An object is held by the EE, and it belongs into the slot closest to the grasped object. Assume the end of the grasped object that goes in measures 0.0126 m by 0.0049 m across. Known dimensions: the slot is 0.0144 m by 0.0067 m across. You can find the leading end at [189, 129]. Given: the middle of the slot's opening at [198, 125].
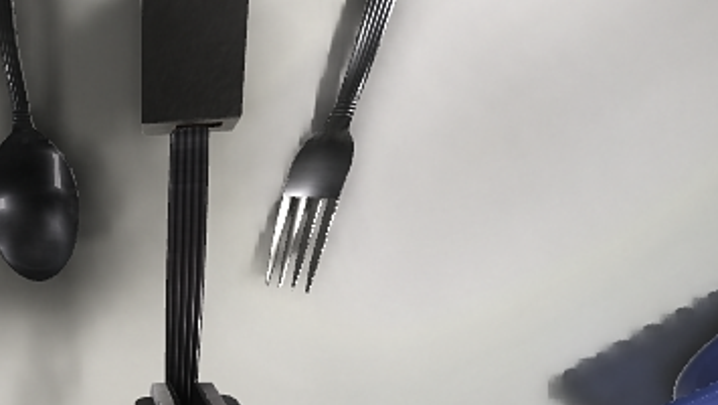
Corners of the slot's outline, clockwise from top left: [176, 124], [223, 121], [220, 127], [175, 129]
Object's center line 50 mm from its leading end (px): [184, 292]
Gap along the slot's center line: 1.3 mm
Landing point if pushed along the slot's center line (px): [189, 124]

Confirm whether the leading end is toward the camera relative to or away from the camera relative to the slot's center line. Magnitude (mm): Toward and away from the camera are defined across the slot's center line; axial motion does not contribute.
Can't tell exactly from this view: probably between 5.0 mm toward and 7.0 mm away. I'd look again from closer, or from another side.

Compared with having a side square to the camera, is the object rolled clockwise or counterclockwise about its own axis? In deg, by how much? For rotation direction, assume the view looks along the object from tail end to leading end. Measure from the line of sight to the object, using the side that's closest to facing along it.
0 degrees
